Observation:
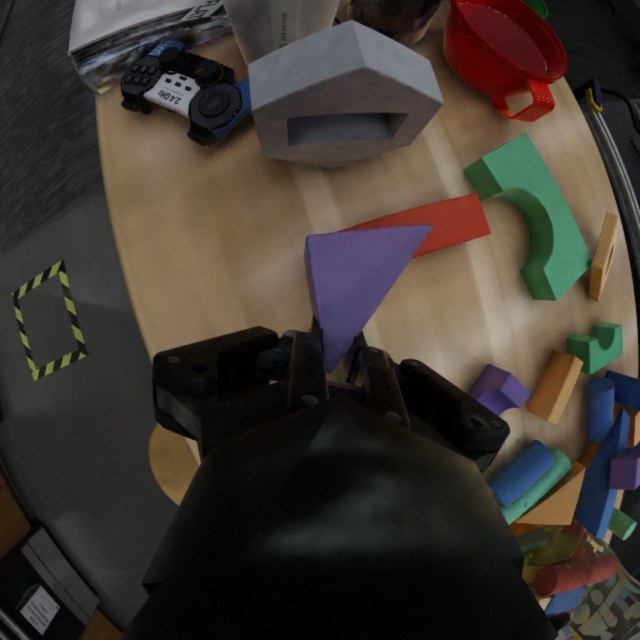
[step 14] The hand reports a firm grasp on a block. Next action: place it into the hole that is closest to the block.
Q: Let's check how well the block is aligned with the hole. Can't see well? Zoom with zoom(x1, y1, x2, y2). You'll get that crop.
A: zoom(180, 60, 540, 420)
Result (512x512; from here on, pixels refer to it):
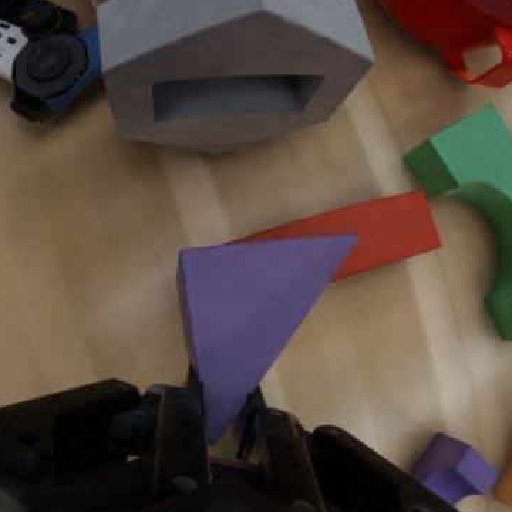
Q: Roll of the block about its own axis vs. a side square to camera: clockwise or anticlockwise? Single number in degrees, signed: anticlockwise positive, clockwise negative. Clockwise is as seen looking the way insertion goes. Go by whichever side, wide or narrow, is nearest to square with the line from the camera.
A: -16
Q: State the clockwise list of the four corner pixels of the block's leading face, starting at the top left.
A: [178, 248], [359, 231], [327, 259], [175, 276]
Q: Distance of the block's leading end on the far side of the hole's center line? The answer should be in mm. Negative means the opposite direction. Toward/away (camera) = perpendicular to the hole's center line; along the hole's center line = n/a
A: 0.0
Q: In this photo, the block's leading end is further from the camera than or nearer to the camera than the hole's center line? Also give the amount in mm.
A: 0.0 mm
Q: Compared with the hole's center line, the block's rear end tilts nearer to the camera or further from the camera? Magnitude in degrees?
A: 9 deg nearer
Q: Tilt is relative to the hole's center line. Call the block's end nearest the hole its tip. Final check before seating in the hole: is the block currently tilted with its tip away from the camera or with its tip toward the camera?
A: It is tilted with its tip 9° away from the camera.
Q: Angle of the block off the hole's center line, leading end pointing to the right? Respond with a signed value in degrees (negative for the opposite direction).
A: -3
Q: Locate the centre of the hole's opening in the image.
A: [235, 96]
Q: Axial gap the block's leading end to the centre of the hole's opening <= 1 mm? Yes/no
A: no
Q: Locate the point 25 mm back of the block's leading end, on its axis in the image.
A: [274, 310]
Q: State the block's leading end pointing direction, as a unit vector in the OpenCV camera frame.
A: [-0.16, -0.99, 0.06]
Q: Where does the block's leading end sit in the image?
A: [263, 253]
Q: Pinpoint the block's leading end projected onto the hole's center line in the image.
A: [263, 253]
